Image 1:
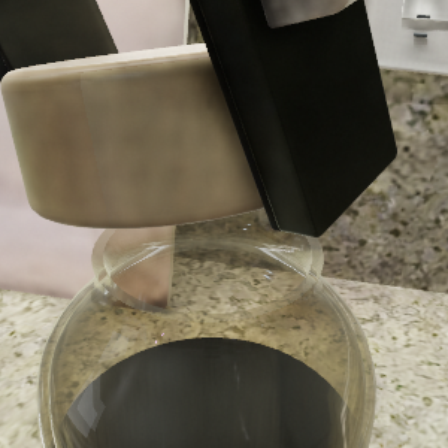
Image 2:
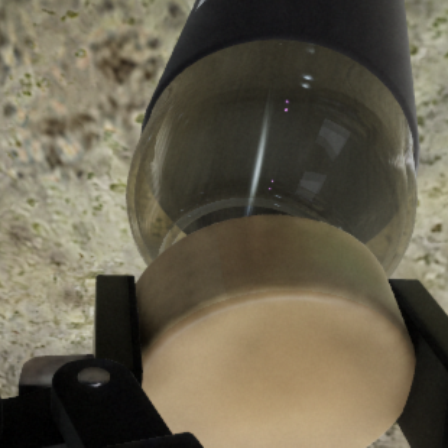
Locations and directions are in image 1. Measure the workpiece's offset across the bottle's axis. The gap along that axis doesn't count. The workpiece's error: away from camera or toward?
Toward the camera.
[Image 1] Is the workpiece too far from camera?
No
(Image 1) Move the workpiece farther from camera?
Yes
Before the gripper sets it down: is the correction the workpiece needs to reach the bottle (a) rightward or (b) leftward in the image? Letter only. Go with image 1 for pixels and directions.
a
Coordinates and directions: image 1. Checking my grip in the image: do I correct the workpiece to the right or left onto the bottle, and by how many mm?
Right, 3.5 mm
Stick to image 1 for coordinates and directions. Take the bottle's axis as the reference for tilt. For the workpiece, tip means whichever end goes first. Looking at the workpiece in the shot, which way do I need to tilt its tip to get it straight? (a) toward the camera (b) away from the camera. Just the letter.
b
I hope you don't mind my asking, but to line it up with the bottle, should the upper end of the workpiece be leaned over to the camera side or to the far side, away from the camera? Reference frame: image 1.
Camera side
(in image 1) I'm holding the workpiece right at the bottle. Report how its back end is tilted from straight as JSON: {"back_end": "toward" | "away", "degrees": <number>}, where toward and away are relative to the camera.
{"back_end": "away", "degrees": 12}
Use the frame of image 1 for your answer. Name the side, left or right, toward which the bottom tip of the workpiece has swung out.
right
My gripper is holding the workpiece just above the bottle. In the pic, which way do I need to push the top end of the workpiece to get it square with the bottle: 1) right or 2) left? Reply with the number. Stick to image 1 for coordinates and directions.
1
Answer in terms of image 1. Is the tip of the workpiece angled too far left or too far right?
Too far right
